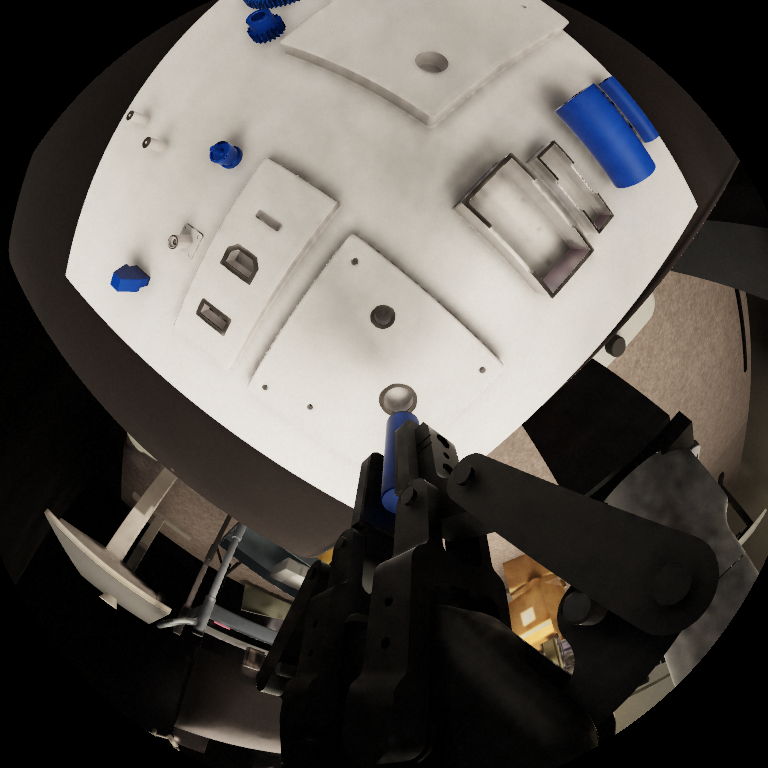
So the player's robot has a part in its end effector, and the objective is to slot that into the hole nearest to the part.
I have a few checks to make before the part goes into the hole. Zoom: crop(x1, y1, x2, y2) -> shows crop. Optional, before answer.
crop(340, 360, 440, 460)
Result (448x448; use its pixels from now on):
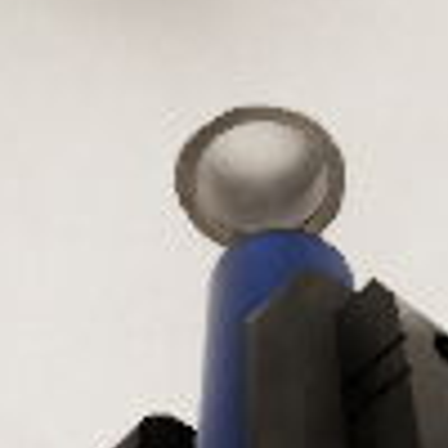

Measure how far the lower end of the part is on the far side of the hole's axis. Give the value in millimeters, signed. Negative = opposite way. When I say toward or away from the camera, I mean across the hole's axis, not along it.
-2.3

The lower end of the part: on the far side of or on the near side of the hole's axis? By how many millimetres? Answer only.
Near side, 2.3 mm

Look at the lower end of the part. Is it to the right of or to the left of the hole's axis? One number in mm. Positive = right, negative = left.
1.7

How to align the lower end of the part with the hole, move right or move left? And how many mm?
Left, 1.7 mm
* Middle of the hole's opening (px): [262, 182]
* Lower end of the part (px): [281, 288]
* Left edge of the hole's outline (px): [194, 185]
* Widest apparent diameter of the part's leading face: 147 px
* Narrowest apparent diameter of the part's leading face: 121 px
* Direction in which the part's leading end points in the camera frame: [0.05, -0.44, 0.90]
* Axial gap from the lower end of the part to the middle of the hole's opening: 28.3 mm
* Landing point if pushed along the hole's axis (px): [275, 165]
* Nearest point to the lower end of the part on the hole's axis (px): [266, 306]
